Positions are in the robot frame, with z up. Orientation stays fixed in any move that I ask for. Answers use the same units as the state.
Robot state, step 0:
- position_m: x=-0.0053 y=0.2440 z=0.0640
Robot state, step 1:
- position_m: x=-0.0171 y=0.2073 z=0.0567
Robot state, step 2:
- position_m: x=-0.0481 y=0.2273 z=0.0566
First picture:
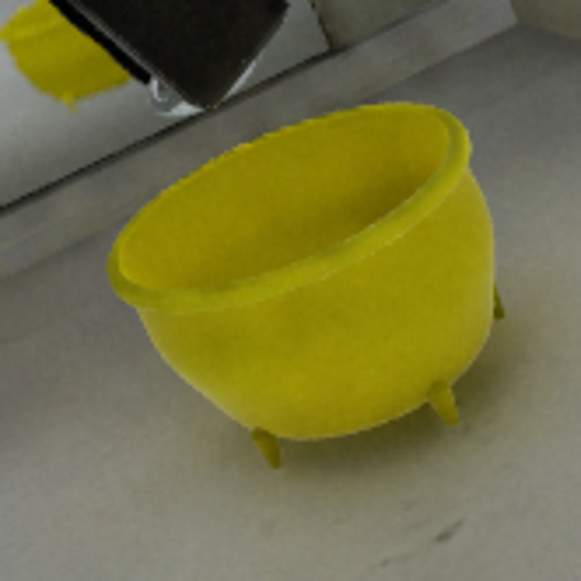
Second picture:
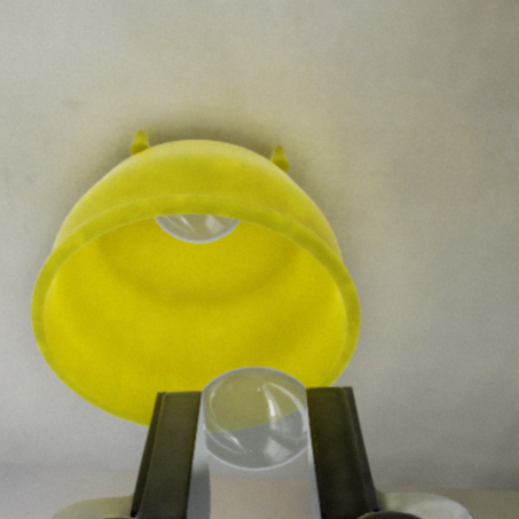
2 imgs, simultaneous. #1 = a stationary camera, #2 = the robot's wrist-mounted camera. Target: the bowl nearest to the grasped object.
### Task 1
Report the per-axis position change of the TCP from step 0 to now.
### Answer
x=-0.0428 y=-0.0167 z=-0.0074
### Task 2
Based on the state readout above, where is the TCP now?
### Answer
x=-0.0481 y=0.2273 z=0.0566
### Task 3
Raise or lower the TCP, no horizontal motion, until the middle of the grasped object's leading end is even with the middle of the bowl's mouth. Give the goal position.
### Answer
x=-0.0481 y=0.2273 z=0.0403
